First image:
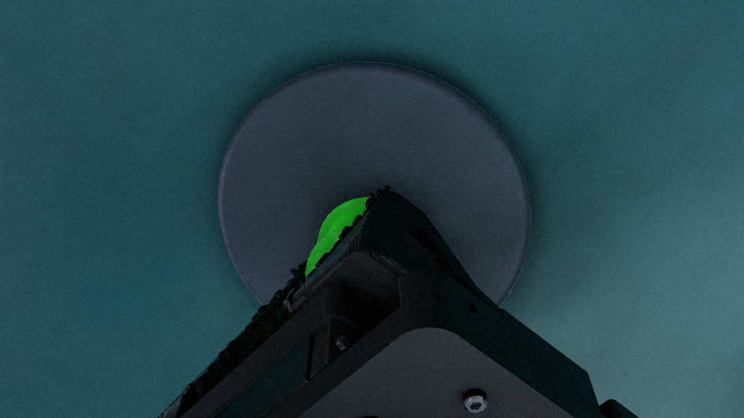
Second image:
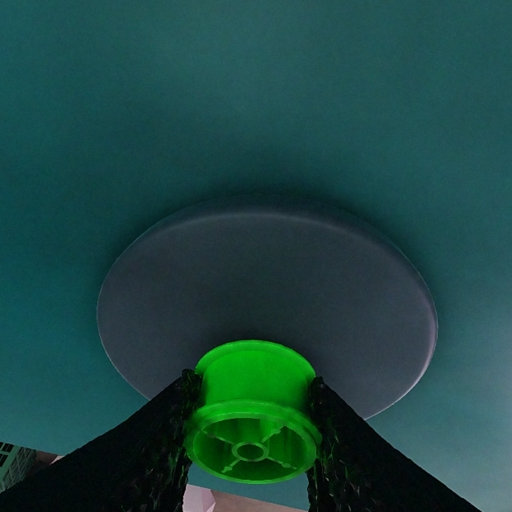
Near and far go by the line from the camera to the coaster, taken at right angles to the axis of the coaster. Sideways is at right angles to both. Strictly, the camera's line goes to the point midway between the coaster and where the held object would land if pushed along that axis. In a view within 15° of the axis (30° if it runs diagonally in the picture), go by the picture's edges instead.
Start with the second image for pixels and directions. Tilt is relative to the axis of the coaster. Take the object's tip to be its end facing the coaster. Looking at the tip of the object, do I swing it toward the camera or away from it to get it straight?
Toward

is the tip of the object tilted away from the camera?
yes

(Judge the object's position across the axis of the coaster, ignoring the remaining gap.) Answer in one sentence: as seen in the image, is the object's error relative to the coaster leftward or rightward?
Its error is leftward.

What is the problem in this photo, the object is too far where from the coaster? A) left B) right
A

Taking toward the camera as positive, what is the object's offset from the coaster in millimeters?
5 mm

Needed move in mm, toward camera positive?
-5 mm
